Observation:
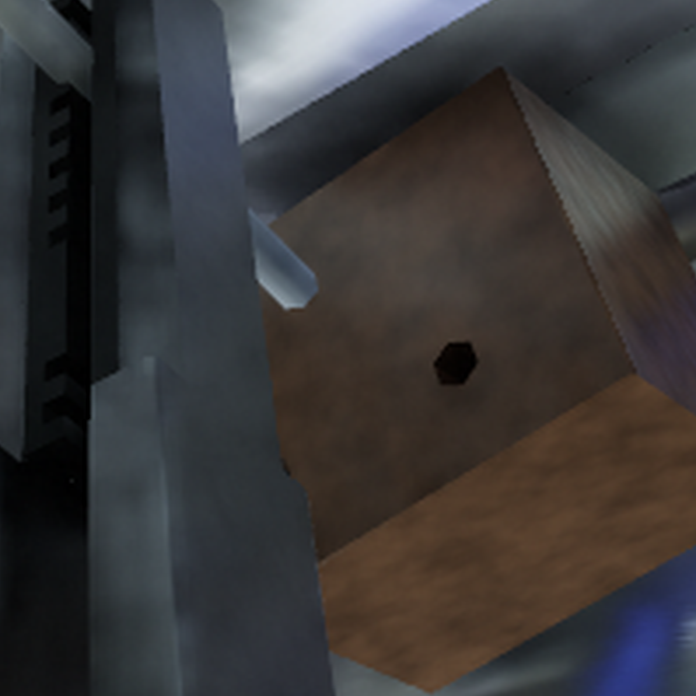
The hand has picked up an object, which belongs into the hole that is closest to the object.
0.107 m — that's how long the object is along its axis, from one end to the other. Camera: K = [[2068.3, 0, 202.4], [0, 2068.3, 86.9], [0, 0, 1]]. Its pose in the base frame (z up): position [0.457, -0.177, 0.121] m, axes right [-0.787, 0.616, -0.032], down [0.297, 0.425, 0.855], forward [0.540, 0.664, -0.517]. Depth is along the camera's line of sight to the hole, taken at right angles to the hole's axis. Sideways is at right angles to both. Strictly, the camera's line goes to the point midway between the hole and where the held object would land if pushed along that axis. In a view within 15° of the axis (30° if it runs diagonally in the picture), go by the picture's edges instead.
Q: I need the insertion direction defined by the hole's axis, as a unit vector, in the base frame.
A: [0.00, 1.00, 0.00]
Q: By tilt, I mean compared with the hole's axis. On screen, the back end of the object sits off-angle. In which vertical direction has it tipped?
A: Up
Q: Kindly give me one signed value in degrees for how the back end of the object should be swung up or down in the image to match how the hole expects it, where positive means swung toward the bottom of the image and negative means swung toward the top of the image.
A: +10°
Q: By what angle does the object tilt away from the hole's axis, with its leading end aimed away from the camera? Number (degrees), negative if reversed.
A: -6
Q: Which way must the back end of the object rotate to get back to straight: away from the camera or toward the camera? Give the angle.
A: Toward the camera, 6°
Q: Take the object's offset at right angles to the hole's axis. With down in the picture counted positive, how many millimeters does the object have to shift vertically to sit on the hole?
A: -2 mm
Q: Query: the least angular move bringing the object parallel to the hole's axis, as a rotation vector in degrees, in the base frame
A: [-12, 0, 2]
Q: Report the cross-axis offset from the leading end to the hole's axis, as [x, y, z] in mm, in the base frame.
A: [-3.9, 0.0, 0.6]
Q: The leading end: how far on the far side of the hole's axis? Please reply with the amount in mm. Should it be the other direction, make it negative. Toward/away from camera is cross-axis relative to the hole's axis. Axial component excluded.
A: 3
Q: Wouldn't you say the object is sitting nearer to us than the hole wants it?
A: No
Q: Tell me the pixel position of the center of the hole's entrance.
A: [455, 363]
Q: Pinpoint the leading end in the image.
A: [300, 291]
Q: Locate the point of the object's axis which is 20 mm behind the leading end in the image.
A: [182, 173]
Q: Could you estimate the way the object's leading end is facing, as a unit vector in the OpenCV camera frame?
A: [0.57, 0.60, 0.56]
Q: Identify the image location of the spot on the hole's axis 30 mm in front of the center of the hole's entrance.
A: [284, 256]
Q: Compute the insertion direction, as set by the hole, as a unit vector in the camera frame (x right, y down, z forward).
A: [0.62, 0.42, 0.66]
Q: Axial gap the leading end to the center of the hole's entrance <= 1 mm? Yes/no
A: no
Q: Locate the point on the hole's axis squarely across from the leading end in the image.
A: [333, 286]
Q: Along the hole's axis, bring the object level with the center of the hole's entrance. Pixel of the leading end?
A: [423, 367]
